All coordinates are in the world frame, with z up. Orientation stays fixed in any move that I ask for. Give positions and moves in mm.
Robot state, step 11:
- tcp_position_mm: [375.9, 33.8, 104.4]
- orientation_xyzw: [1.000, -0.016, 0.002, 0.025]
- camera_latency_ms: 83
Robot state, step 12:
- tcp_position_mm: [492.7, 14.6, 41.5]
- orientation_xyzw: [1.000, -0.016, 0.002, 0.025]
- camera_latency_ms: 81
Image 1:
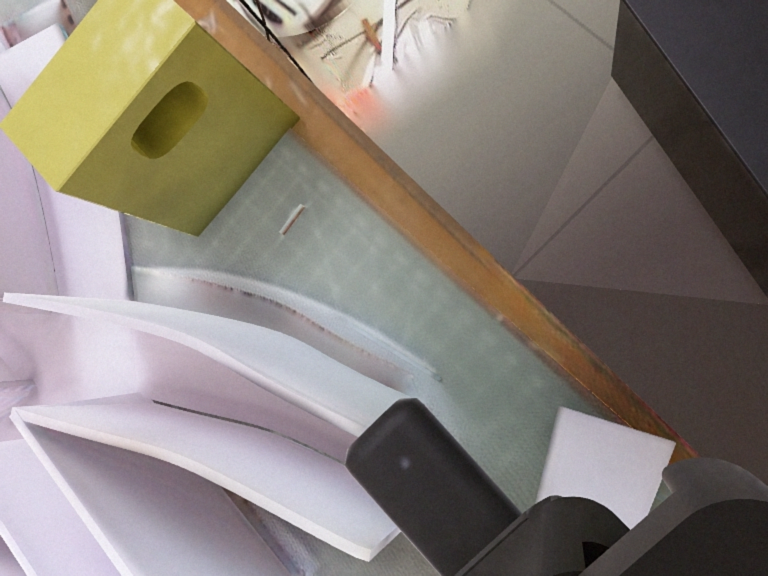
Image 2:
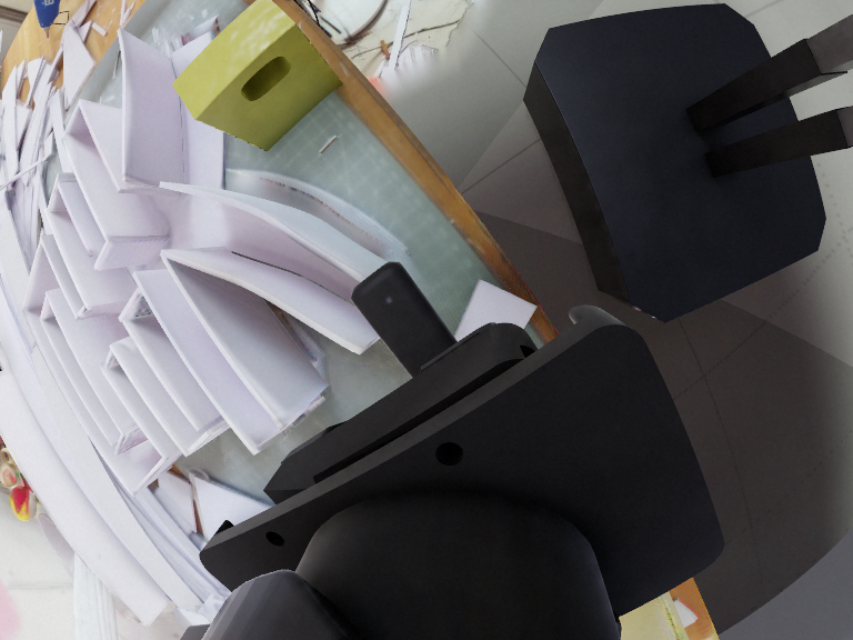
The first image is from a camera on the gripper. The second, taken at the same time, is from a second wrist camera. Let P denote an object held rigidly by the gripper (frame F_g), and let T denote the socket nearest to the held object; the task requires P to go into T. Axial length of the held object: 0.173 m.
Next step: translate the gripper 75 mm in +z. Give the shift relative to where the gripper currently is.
[0.0, 0.0, 75.0]
